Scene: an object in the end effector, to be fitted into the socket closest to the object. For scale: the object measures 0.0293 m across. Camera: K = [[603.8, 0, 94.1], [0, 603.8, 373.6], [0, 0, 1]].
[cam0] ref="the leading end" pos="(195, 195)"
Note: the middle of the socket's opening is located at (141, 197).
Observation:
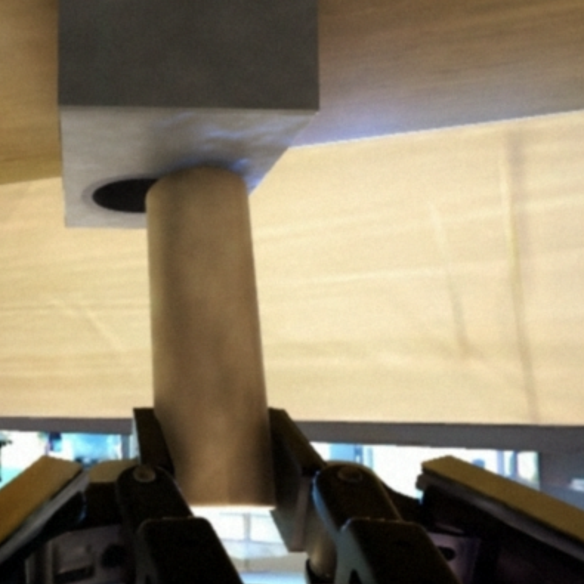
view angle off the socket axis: 71 degrees
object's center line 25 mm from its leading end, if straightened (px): (196, 280)
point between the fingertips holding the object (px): (204, 439)

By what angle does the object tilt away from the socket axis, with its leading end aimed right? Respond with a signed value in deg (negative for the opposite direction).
-2
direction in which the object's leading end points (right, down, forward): [-0.01, -0.96, 0.28]
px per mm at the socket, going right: 3.2

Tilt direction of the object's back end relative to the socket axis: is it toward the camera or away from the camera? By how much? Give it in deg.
13 degrees toward

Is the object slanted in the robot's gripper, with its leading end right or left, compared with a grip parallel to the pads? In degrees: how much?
1 degree left

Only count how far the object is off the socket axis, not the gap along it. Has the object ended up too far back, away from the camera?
No
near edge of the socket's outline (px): (139, 178)
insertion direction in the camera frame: [0.00, -1.00, 0.05]

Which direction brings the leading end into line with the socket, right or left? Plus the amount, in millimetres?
16 mm left

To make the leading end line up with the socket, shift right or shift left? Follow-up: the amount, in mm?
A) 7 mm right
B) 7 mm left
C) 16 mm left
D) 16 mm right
C
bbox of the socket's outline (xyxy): [92, 178, 191, 212]
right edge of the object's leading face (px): (247, 191)
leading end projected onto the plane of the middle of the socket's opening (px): (195, 184)
